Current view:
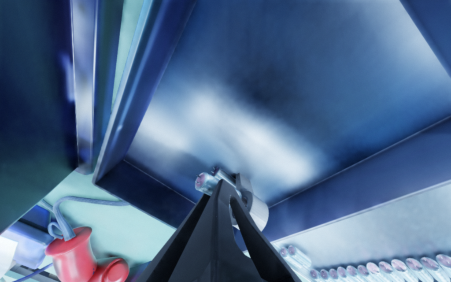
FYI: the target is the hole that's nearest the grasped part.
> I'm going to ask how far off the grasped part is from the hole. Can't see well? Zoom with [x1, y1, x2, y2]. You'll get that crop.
[190, 150, 290, 250]
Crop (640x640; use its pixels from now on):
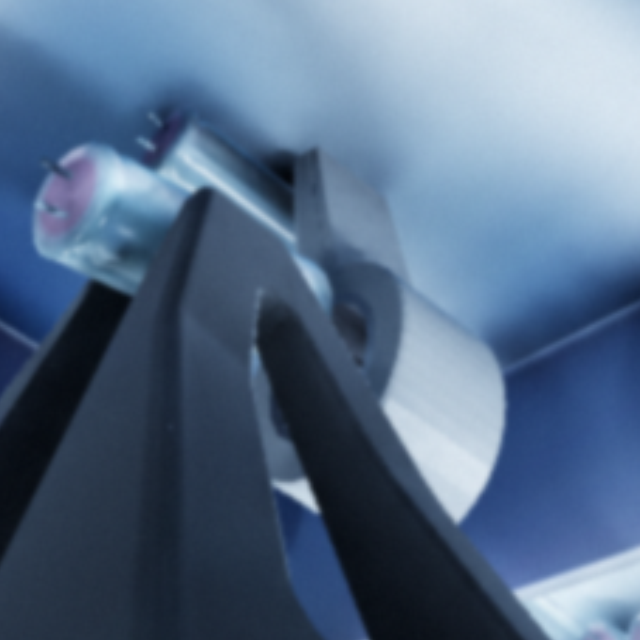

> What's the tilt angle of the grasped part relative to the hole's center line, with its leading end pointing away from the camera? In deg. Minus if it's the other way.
18

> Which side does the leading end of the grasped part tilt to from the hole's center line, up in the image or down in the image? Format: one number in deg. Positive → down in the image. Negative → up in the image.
-6

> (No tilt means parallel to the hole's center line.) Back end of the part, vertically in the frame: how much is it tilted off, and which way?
6°, down

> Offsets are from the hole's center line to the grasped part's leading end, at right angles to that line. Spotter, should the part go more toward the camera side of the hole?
Yes

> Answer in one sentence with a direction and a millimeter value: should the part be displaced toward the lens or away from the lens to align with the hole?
It should be displaced 6.9 mm toward the lens.

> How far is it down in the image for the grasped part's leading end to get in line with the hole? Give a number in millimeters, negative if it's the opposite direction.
3.4

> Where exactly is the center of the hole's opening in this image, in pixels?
(320, 364)

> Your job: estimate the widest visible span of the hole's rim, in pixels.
139

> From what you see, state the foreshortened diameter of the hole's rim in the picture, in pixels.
73

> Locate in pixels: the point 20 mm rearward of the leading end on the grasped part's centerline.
(193, 260)

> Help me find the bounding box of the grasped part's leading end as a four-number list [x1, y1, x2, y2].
[257, 262, 335, 366]

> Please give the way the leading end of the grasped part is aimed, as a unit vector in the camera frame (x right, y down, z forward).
[0.66, 0.53, 0.53]

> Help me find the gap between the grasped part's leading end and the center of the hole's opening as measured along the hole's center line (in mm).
2.8

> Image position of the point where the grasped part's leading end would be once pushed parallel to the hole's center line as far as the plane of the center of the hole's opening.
(311, 323)
